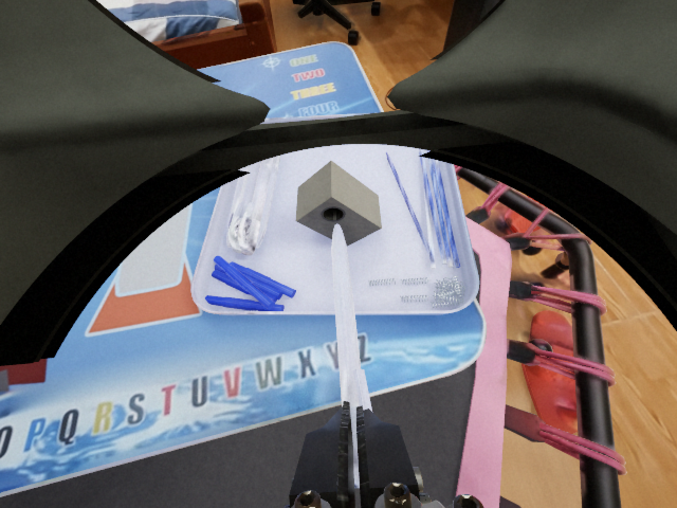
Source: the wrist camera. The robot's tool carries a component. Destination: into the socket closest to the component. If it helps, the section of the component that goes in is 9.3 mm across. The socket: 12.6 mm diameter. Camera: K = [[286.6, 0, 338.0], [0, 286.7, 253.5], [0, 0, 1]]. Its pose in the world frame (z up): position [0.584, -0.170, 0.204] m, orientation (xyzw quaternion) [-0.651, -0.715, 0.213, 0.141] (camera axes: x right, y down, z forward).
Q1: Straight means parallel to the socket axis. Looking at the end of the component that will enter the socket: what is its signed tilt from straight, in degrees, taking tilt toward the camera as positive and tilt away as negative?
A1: -5.7°
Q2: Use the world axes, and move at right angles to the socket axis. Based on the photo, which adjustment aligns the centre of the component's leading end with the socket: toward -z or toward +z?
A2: +z
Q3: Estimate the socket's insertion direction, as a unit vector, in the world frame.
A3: [-0.99, -0.13, 0.00]
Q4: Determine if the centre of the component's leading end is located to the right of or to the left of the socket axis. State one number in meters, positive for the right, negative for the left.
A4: 0.0024
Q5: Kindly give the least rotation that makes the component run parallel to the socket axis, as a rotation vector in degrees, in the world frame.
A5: [-1, 5, -3]
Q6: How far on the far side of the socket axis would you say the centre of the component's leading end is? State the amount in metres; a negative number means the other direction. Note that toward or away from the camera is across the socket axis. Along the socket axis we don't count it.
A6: 0.0040
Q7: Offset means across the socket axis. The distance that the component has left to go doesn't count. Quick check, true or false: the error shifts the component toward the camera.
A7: False
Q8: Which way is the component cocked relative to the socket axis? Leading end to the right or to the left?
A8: left
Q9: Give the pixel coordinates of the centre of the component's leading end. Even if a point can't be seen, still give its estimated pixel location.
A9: [337, 225]
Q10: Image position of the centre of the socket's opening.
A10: [333, 214]
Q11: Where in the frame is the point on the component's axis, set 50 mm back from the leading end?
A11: [343, 297]
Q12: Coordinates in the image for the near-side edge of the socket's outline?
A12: [333, 208]
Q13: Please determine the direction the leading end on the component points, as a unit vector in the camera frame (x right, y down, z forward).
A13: [-0.07, -0.82, 0.57]
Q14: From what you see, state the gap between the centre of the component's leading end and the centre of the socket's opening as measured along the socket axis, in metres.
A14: 0.0057 m
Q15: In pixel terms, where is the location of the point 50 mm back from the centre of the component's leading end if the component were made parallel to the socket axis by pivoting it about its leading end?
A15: [338, 301]
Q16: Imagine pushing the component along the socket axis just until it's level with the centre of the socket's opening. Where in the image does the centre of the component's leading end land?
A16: [337, 218]
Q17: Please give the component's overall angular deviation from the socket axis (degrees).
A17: 6.4°
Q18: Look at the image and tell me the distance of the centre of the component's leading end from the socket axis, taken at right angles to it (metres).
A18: 0.0046 m
